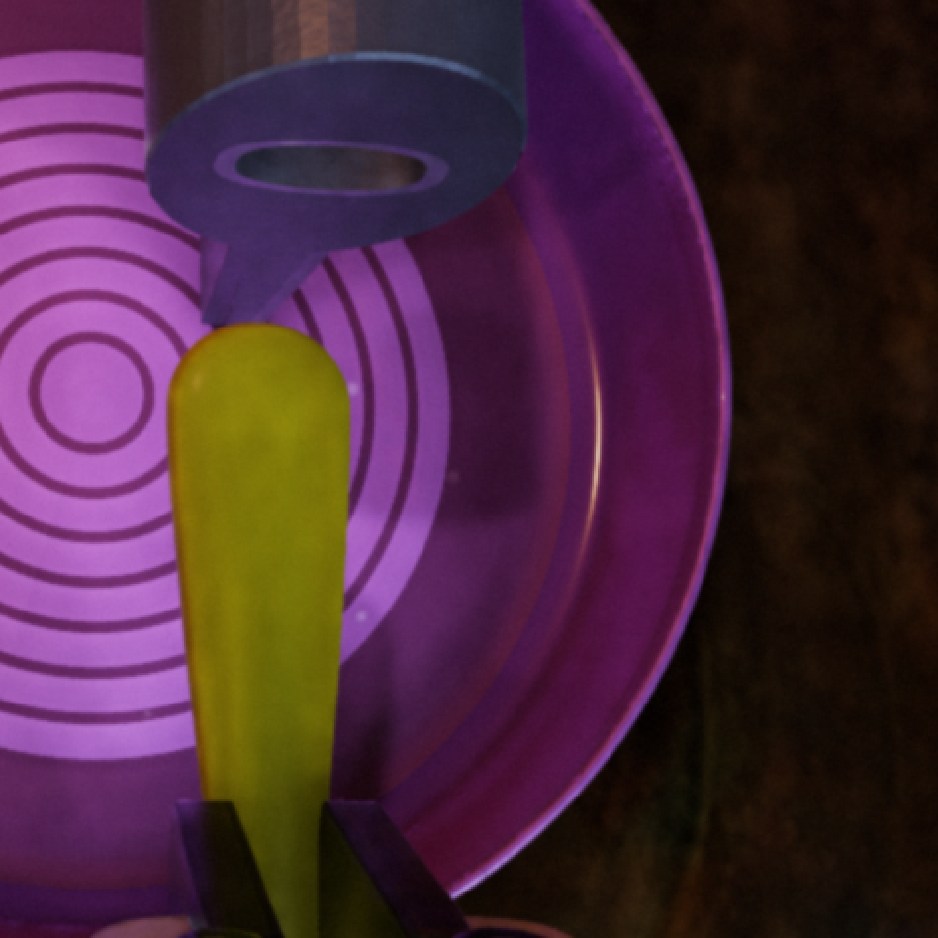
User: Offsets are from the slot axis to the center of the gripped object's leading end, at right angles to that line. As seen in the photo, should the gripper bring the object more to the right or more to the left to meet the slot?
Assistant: It should bring it more to the right.

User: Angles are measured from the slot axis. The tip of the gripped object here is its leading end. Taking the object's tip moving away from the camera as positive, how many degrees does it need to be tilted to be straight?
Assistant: 6°

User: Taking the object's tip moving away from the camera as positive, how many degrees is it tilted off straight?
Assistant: -6°

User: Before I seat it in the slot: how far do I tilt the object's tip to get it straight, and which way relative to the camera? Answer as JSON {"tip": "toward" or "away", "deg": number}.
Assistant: {"tip": "away", "deg": 6}
